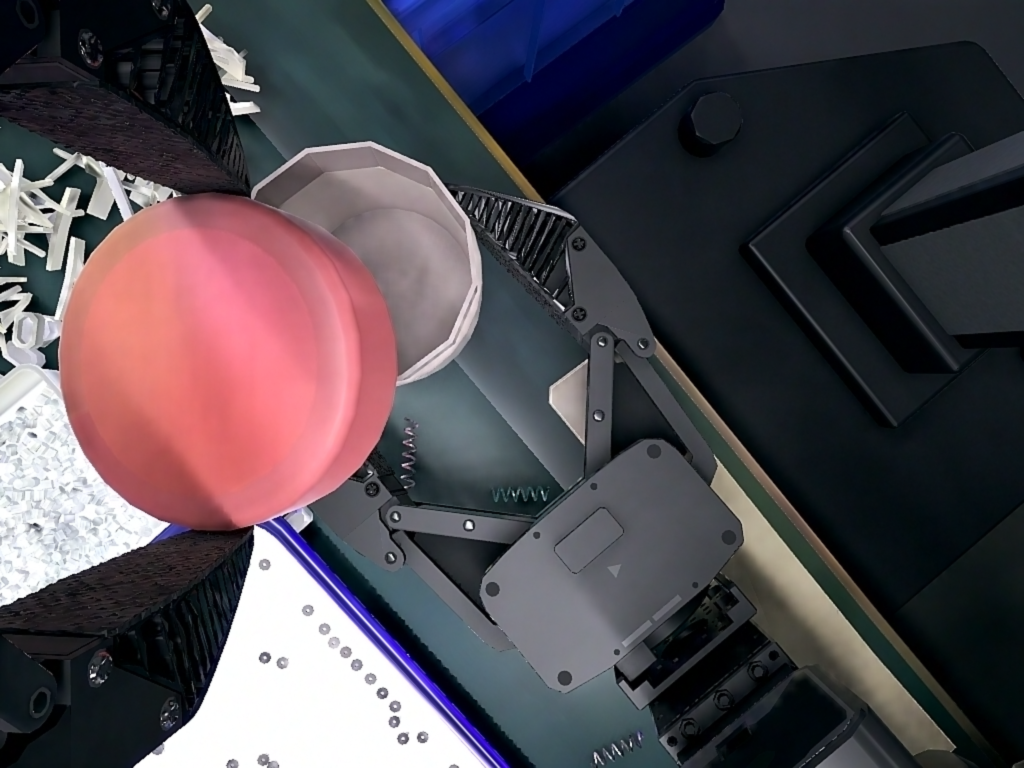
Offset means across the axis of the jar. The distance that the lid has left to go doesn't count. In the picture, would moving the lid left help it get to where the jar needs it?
No
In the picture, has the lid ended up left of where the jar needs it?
Yes
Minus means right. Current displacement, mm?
21.9 mm
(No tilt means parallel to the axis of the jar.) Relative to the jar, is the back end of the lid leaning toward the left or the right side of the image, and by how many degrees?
Toward the left side, 16 degrees
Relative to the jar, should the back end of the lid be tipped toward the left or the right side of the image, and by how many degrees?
Toward the right side, 16 degrees
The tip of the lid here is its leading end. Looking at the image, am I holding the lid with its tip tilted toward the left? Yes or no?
No
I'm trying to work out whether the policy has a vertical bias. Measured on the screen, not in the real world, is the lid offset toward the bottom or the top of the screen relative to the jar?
Bottom
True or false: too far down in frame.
True
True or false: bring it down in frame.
False
